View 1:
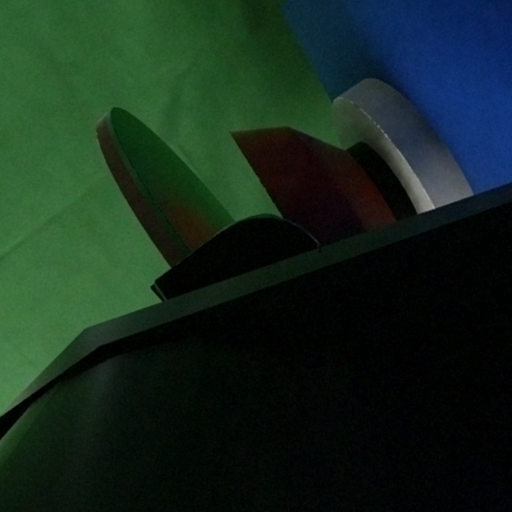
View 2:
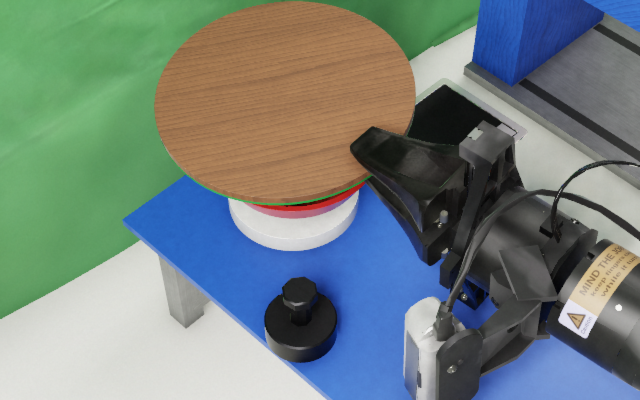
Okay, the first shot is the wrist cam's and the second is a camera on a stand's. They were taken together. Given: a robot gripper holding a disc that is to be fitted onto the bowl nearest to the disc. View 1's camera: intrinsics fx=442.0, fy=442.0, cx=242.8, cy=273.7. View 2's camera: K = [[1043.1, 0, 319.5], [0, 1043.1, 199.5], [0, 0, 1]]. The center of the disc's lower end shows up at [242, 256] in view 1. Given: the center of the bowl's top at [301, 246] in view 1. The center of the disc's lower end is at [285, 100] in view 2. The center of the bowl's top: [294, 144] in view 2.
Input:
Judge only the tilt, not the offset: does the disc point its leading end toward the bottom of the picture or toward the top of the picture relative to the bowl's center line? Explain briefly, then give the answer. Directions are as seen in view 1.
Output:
Leading end at [242, 256]
10 mm back along its center line: [224, 270]
If it were straight, that would be at [223, 268]
The difference has a component of 2.1 px toward the bottom of the picture
At about 2.27 px/mm, that's 2.1 / 2.27 = 0.9 mm
Its rear end leans asin(0.9 / 10) = 5° that way, so its leading end points toward the top of the picture
So: up

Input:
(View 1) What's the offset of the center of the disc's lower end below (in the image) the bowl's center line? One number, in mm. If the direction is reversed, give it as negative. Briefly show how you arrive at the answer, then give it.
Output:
Leading end at [242, 256], bowl at [301, 246]
Gap along the axis ≈ 23.9 mm
Pushed straight on, it lands at [288, 226]
Its miss has a component of 23.6 px toward the top of the picture
Scale that way ≈ 2.39 px/mm
Offset = 23.6 / 2.39 = 9.9 mm
So: -9.9

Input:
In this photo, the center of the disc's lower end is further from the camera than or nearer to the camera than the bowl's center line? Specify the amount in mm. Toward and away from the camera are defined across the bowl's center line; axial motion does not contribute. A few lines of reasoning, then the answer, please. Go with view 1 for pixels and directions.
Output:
View 1: leading end at [242, 256], bowl at [301, 246]
View 2: leading end at [285, 100], bowl at [294, 144]
Let g be the gap along the axis, d the offset away from view 1's camera, and s the offset downward in view 1
s ≈ -9.9 mm
In view 1 it looks 23.9 mm out along the axis: 1.0 g = 23.9
In view 2 it looks -4.4 mm across the axis (right is positive): -0.85 d - 0.53 s = -4.4
Solving: g = 23.9 mm, d = 11.3 mm
So: further, 11.3 mm
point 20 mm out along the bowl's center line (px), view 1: [259, 272]
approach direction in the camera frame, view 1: [0.84, -0.53, -0.14]
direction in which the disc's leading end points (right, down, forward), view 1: [0.78, -0.60, -0.15]
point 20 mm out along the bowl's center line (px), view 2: [293, 121]
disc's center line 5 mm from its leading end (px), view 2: [284, 94]
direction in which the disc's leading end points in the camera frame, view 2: [0.06, 0.59, 0.81]
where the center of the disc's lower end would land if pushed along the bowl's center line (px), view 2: [286, 128]

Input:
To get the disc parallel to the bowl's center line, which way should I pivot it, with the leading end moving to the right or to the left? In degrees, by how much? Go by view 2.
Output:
left, 3 degrees

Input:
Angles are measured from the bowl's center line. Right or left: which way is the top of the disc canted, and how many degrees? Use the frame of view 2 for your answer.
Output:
Left, 3 degrees

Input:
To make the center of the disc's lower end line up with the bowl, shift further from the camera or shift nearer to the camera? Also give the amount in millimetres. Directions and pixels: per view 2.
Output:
nearer, 14.4 mm

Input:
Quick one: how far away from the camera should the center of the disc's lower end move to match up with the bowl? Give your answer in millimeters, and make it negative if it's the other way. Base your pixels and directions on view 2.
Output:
-14.4
